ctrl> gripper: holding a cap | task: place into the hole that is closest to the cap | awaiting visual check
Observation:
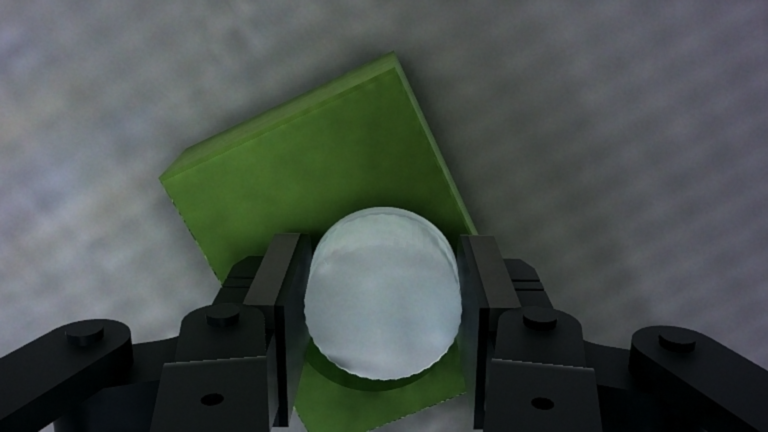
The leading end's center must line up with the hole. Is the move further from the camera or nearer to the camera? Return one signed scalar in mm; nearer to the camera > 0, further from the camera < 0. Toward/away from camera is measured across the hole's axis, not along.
-10.5

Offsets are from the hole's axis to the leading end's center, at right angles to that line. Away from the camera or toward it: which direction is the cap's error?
Toward the camera.
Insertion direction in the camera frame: [0.00, -0.34, 0.94]
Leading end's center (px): (383,277)
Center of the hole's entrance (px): (373,318)
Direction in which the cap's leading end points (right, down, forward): [0.03, -0.35, 0.94]
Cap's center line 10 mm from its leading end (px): (382,298)
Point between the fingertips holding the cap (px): (383,291)
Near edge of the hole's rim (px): (374,238)

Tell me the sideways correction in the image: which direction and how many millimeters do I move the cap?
Left, 2.0 mm
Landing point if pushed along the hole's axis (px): (383,272)
